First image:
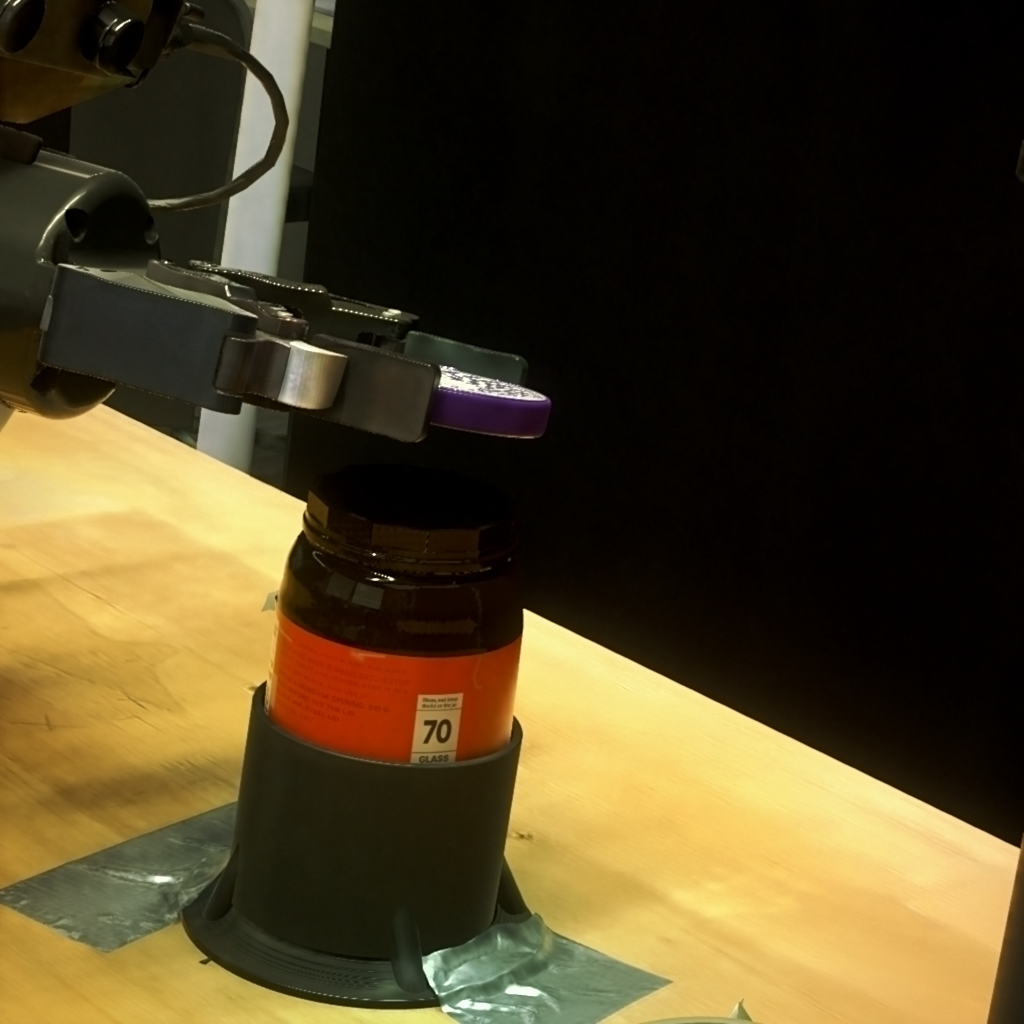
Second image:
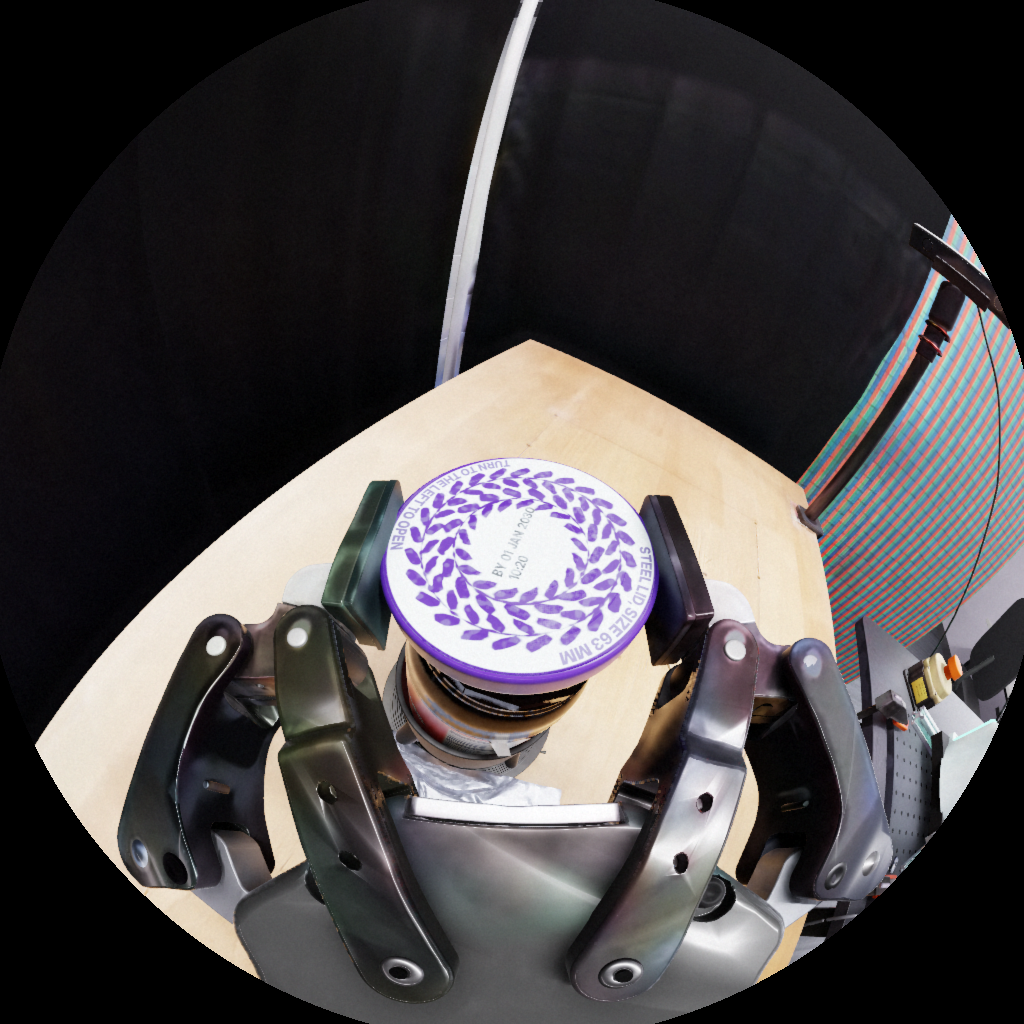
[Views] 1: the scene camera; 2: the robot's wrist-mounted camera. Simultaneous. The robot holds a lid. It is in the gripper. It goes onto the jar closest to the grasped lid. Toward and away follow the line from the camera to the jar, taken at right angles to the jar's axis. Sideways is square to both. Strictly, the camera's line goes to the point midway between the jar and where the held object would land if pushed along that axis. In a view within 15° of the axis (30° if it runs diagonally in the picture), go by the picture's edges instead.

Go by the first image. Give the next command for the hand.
Tilt the lid's back end 5° left and 10° closer to the camera, pivoting on its lower end. Move the lid 1 mm left and 6 mm closer to the camera. Then slide it straight on.
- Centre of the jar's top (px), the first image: (414, 496)
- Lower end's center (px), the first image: (429, 410)
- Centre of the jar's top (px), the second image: (519, 611)
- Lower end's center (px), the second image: (519, 567)
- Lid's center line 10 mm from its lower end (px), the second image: (521, 541)
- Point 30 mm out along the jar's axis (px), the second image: (549, 555)
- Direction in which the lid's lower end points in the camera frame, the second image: [-0.03, 0.71, 0.71]
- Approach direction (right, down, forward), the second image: [-0.22, 0.67, 0.71]
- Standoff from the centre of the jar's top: 24 mm
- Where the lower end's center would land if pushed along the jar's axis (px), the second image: (500, 610)
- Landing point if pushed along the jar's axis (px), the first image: (420, 490)
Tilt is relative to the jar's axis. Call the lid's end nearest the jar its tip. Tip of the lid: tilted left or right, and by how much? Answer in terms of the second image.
Right by 11°
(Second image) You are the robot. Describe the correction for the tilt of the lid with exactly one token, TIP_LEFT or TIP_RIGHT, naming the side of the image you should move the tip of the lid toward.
TIP_LEFT
